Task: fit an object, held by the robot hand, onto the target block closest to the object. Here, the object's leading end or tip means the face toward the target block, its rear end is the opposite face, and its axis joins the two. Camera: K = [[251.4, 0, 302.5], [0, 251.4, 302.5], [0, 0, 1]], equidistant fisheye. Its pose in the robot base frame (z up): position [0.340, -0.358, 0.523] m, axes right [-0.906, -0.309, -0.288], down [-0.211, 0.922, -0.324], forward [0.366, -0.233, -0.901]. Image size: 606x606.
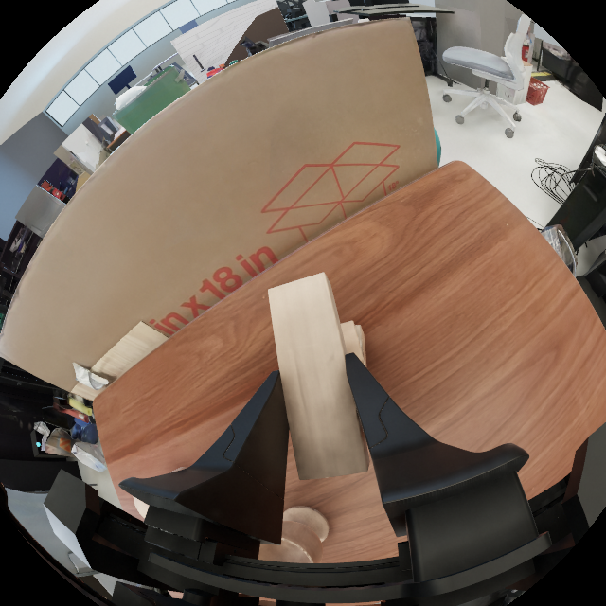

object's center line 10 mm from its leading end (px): (315, 375)
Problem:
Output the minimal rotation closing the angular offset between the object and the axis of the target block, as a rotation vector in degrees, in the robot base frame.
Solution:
[0, 0, 0]
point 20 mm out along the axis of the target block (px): (329, 342)
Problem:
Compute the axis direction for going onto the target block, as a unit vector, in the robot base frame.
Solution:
[0.00, 0.00, -1.00]
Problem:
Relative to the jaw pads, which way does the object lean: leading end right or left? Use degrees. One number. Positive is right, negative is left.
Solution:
0
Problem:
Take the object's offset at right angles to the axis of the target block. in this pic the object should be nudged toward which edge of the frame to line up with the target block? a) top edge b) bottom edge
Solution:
a
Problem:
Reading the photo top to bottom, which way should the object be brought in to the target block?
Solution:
Toward the top
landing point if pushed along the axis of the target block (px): (332, 378)
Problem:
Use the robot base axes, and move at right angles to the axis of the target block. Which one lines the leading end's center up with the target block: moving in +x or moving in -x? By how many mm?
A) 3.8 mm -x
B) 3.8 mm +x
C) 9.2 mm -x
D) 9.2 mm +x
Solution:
B
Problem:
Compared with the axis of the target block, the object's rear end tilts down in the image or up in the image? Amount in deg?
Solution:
0 degrees
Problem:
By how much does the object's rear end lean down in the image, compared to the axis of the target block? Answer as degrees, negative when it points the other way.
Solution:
0
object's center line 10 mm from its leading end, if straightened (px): (315, 375)
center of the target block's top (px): (335, 348)
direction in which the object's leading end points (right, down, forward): [0.29, 0.33, 0.90]
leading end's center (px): (321, 376)
